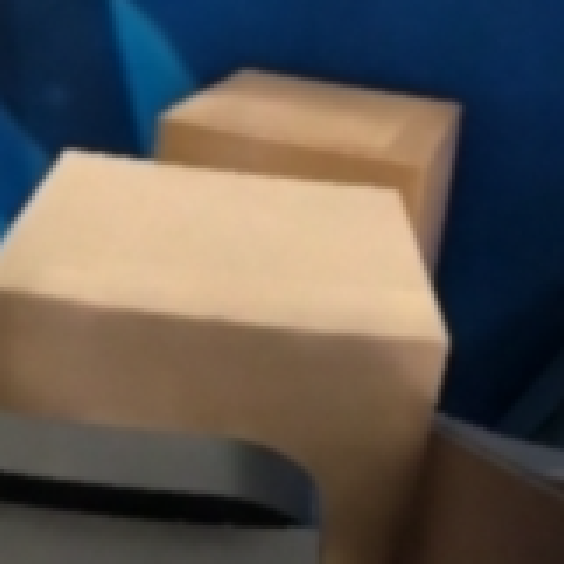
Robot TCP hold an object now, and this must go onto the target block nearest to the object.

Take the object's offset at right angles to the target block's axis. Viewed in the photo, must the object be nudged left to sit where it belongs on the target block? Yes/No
Yes
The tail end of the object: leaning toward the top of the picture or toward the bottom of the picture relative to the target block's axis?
Down
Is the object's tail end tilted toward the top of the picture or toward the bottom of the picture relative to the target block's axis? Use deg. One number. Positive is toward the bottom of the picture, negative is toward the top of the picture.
+2
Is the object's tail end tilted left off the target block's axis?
No
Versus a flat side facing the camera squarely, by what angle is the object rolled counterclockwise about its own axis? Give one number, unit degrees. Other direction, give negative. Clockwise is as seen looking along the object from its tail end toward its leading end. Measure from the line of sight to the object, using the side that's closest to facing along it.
+1
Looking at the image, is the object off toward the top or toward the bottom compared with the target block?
It's off toward the top of the image.
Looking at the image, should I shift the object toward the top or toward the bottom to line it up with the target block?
Shift it toward the bottom of the image.
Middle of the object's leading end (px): (212, 322)
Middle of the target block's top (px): (271, 265)
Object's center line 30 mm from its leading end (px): (201, 403)
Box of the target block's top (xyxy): [133, 112, 428, 409]
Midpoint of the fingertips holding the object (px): (187, 415)
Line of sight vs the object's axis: 26°
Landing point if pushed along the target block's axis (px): (277, 251)
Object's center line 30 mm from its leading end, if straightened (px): (147, 392)
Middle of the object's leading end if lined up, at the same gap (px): (206, 337)
